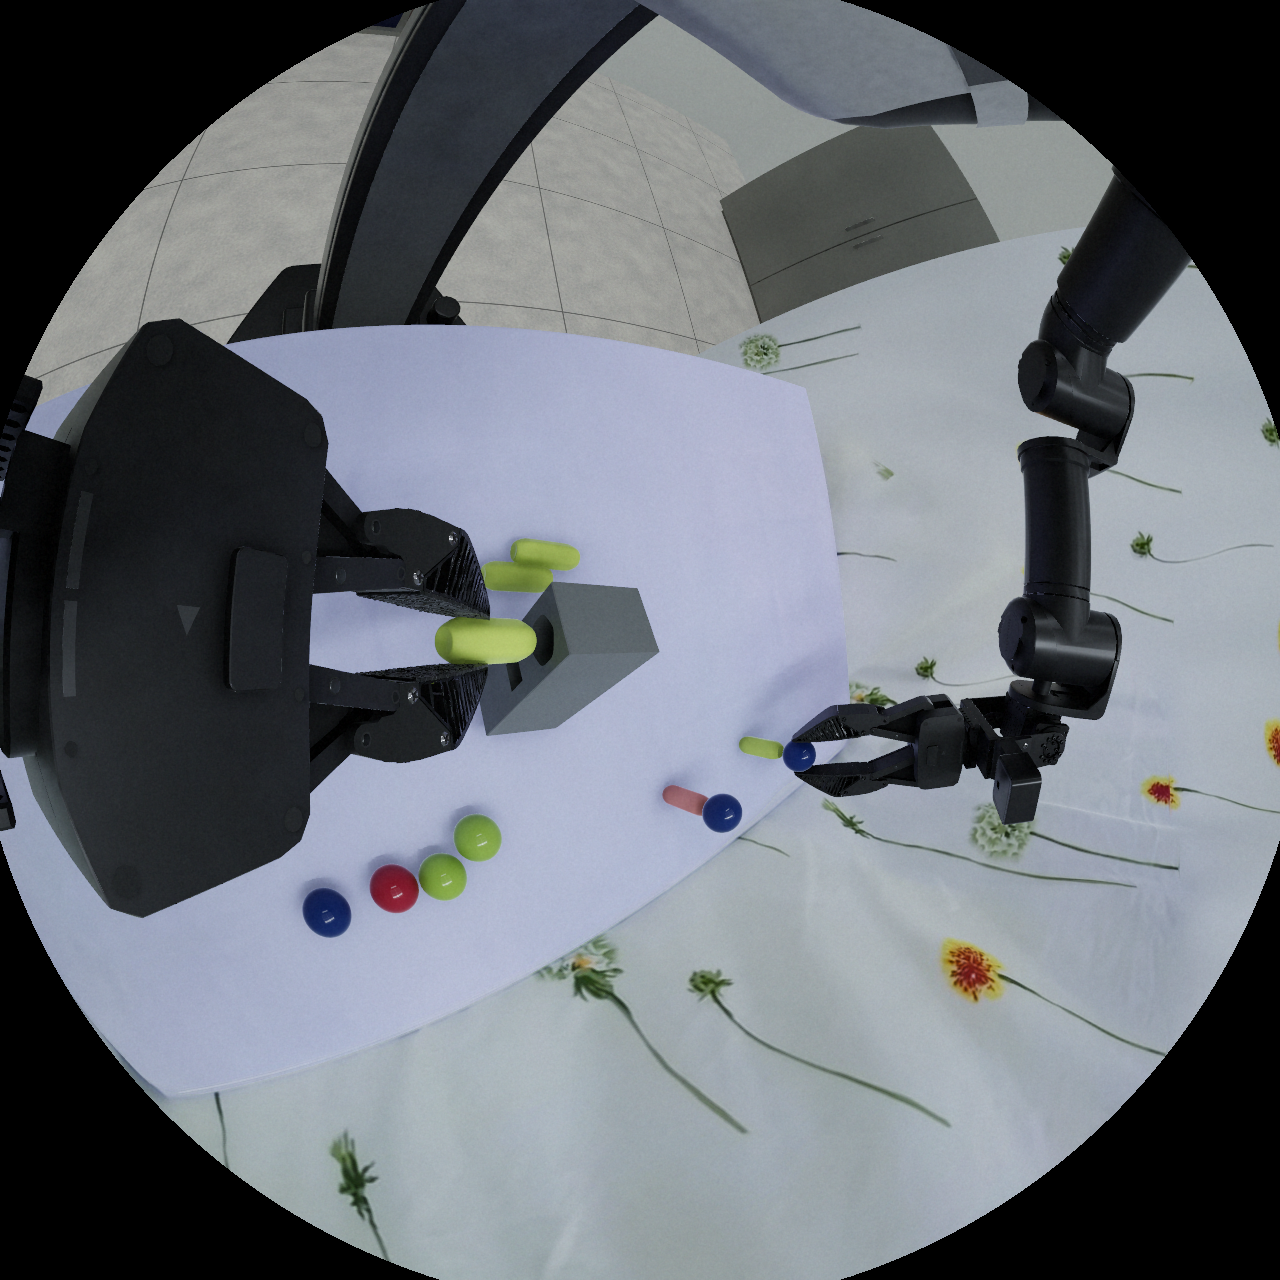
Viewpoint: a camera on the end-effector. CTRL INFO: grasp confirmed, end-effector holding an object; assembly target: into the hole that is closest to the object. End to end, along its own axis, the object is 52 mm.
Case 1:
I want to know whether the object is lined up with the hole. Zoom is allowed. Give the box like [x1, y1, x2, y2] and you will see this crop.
[390, 490, 610, 710]
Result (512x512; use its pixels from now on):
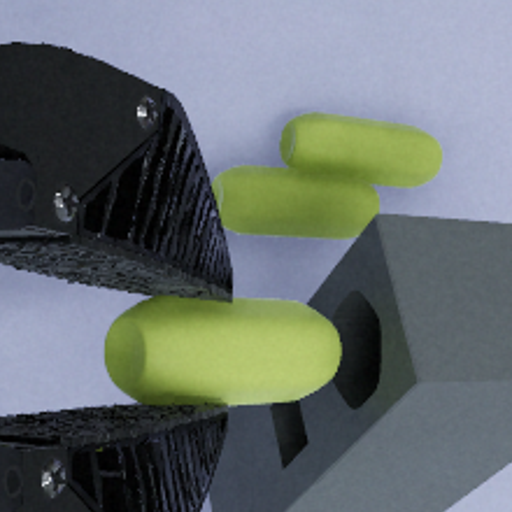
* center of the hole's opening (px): (354, 349)
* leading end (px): (318, 350)
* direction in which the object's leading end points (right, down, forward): [0.46, 0.00, 0.89]
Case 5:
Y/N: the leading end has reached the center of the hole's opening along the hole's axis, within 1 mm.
no
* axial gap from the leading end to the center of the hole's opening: 8.5 mm
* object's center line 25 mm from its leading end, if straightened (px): (208, 351)
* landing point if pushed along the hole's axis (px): (354, 350)
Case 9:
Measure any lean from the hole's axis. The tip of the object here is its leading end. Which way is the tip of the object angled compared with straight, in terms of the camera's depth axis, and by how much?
Away from the camera, 22.8°
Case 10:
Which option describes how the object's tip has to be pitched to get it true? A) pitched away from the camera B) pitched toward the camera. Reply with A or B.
B
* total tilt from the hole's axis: 22.8°
